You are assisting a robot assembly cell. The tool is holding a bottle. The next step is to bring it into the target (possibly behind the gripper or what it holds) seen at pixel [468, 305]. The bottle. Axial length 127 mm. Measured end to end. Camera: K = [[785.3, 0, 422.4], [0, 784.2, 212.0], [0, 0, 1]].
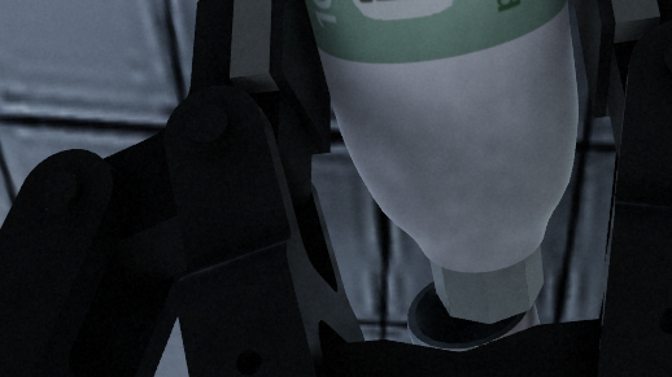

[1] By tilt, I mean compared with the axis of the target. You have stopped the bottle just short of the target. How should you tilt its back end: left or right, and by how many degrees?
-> Left, 5°
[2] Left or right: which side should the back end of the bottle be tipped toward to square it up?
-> Left
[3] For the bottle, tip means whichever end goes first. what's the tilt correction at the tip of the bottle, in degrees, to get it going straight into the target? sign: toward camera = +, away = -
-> +2°
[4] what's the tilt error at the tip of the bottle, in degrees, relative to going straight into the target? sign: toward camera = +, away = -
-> -2°
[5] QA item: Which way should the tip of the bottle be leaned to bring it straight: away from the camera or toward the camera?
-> The tip should be leaned 2° toward the camera.
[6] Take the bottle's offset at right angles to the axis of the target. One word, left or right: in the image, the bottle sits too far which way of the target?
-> right
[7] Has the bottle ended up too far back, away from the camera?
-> No
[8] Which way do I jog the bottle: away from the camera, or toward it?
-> away
